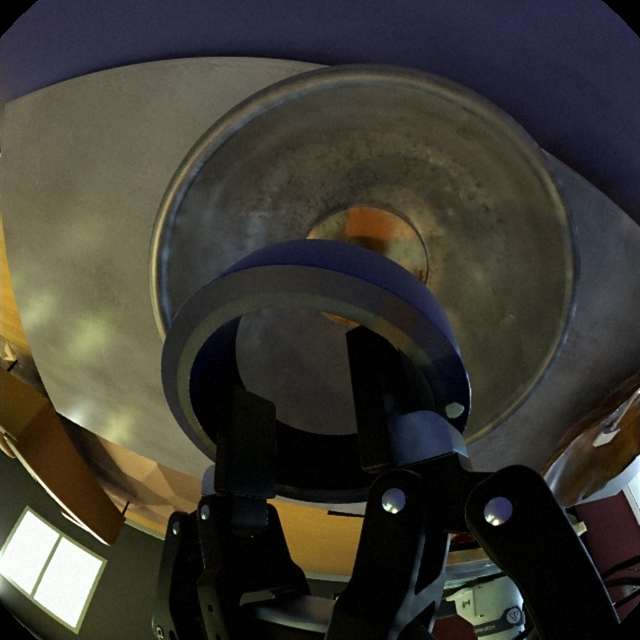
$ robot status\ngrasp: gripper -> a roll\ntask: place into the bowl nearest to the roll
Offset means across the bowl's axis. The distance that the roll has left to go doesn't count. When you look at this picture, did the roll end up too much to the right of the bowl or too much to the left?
left
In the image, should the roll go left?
No
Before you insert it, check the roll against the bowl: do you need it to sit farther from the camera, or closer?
Closer
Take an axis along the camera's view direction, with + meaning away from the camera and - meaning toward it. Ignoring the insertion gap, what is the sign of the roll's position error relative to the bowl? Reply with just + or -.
+
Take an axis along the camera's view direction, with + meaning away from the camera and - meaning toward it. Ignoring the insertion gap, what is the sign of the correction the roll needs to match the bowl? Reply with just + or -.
-
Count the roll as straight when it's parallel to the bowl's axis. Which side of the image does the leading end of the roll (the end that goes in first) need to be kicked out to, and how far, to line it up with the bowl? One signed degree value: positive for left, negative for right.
4°
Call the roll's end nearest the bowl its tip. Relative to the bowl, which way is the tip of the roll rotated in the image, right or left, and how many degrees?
Right, 4 degrees
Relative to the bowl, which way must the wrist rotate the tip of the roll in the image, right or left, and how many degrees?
Left, 4 degrees
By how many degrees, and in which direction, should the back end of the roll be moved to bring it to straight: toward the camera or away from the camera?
2°, away from the camera
